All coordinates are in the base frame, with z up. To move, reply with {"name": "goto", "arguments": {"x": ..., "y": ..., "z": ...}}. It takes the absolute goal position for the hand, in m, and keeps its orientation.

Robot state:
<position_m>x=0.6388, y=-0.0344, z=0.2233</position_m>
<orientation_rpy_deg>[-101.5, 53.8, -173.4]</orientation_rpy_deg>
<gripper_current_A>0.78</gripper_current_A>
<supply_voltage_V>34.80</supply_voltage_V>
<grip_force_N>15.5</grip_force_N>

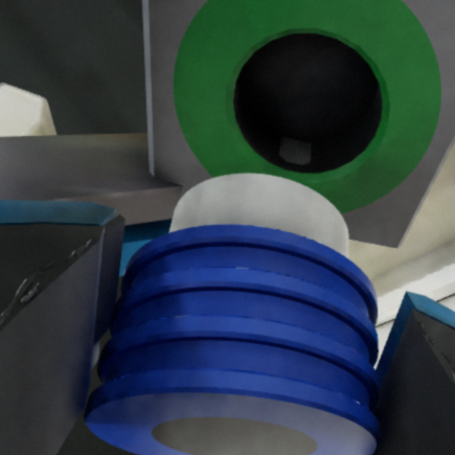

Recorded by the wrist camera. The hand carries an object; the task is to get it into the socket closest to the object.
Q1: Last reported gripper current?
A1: 0.78 A
